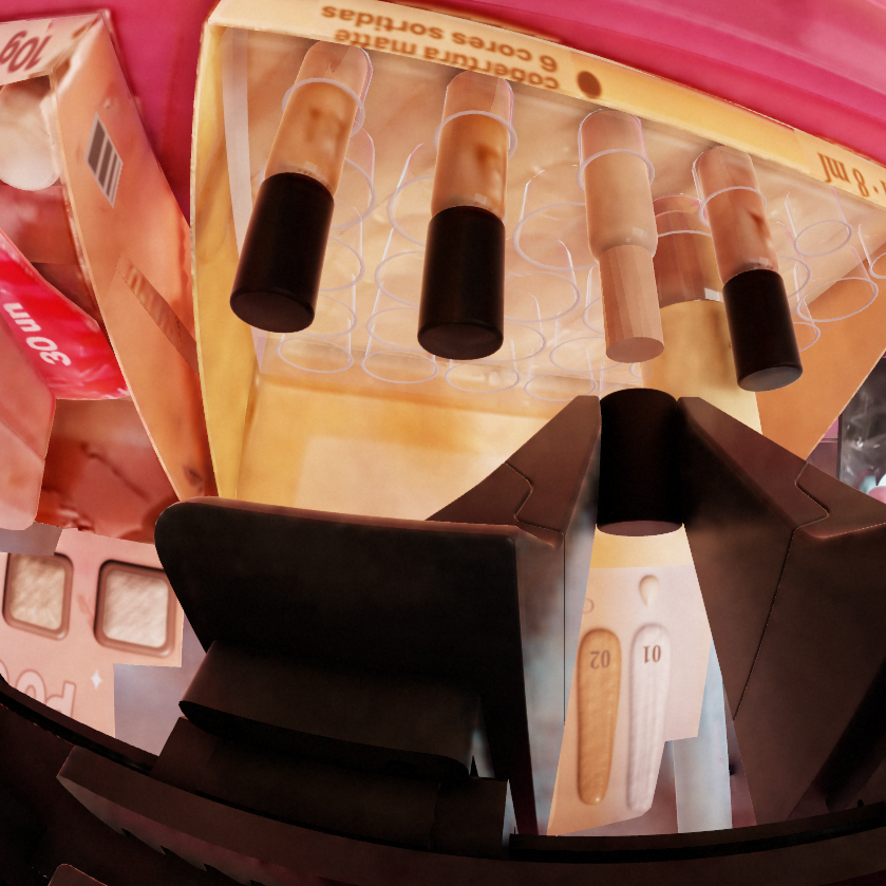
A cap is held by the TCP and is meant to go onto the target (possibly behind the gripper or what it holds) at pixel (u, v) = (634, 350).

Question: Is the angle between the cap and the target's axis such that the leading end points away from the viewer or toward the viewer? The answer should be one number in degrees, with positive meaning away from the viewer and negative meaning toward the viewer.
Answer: 3

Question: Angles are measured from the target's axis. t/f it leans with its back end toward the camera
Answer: true

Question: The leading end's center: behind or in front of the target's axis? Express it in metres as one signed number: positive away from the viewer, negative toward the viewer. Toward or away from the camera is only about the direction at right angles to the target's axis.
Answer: 0.0030

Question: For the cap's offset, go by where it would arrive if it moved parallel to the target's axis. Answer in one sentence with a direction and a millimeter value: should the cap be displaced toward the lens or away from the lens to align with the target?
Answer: It should be displaced 3.0 mm toward the lens.

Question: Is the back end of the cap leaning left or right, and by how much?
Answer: Left, 4°

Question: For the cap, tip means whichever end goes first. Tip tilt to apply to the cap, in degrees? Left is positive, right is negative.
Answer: +4°

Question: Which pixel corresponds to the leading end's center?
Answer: x=637, y=403

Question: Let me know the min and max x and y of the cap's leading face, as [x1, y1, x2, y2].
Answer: [597, 386, 677, 418]

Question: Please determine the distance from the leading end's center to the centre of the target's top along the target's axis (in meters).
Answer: 0.0094 m

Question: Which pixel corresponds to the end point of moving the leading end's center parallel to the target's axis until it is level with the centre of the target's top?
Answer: x=632, y=357

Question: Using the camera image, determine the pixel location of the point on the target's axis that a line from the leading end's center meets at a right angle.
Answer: x=639, y=397

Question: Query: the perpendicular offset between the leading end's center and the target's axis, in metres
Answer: 0.0030 m
